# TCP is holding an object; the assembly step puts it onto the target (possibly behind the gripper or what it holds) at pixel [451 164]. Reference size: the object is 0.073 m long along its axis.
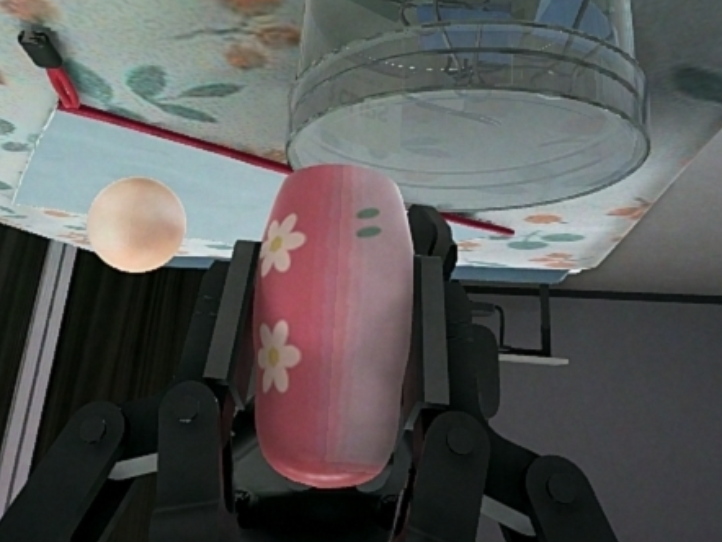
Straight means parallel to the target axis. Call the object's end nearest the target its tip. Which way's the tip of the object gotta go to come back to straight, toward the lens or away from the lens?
Toward
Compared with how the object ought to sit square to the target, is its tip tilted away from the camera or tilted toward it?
Away from the camera
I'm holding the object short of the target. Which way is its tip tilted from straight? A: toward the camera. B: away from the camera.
B
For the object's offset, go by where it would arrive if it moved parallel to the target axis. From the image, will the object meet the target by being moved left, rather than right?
No
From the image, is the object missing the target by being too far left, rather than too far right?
Yes
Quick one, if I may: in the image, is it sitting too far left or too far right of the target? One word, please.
left
